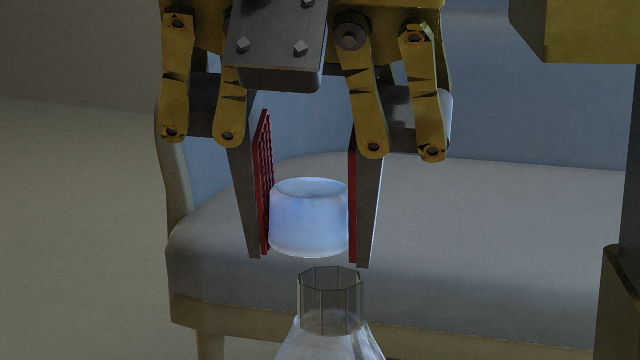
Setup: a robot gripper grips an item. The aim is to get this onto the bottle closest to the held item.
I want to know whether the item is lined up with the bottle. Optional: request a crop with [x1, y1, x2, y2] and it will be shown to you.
[210, 140, 410, 340]
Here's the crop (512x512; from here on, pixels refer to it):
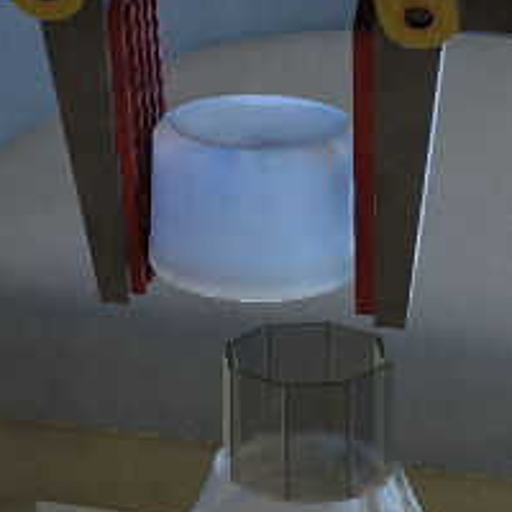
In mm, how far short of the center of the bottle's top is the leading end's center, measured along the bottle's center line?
14.4 mm
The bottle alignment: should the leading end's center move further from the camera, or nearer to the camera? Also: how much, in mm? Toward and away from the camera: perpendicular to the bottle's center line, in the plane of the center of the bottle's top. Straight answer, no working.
further, 0.7 mm
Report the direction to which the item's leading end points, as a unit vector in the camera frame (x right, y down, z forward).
[-0.02, 0.95, 0.30]
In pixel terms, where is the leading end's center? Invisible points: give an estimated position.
[255, 265]
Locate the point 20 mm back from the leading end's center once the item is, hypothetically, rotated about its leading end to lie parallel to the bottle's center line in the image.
[256, 138]
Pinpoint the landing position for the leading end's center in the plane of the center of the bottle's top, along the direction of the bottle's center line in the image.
[255, 354]
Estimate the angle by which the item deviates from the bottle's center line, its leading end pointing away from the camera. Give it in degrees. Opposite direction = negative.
0.0
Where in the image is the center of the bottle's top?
[307, 353]
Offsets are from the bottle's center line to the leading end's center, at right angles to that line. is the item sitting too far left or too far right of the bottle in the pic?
too far left
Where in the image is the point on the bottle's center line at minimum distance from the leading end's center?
[308, 264]
